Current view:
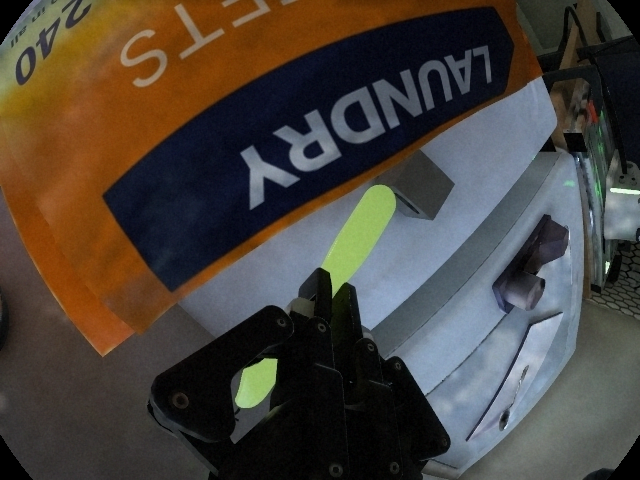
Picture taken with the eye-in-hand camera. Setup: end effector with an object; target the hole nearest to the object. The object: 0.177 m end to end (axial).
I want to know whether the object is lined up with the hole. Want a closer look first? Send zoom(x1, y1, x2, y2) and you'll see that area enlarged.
zoom(280, 130, 460, 310)
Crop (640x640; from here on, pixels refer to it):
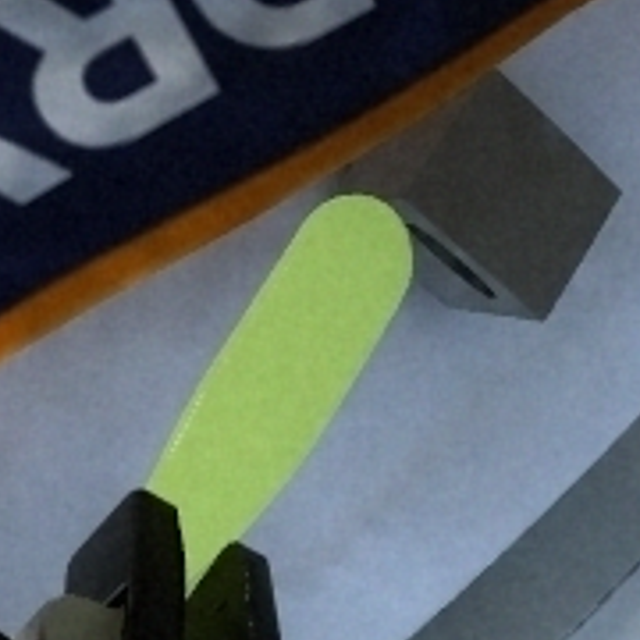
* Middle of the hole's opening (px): (451, 261)
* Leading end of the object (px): (388, 206)
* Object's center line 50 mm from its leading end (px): (226, 452)
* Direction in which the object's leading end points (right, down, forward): [0.56, -0.83, 0.02]
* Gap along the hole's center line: 2.4 mm
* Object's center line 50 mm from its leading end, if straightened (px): (220, 447)
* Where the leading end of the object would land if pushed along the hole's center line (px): (395, 195)

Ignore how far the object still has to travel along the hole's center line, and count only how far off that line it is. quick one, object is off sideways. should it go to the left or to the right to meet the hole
to the right

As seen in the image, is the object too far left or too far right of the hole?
Too far left

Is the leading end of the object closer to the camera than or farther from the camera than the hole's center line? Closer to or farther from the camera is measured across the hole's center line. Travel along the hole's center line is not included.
Closer

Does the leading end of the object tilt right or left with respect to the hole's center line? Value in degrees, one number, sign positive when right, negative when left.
-2

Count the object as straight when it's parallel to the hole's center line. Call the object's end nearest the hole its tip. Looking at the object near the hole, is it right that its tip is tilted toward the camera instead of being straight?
No
